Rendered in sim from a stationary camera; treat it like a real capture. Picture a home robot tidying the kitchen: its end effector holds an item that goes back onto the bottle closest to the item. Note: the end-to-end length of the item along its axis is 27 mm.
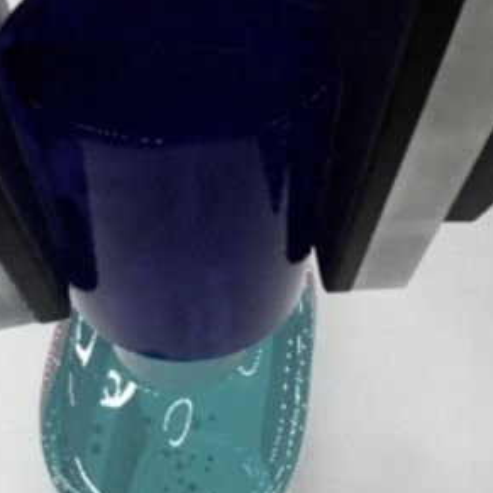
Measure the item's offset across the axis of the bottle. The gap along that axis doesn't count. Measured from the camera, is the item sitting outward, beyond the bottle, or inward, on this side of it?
Inward
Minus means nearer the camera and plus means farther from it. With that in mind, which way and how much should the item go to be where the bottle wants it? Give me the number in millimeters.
+1.9 mm
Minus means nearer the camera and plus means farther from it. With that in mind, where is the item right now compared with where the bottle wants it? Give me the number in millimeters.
-1.9 mm
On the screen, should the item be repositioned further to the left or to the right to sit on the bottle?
It should be repositioned further to the left.
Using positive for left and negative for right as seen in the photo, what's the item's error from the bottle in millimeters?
-0.8 mm
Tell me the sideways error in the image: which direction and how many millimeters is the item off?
Right, 0.8 mm
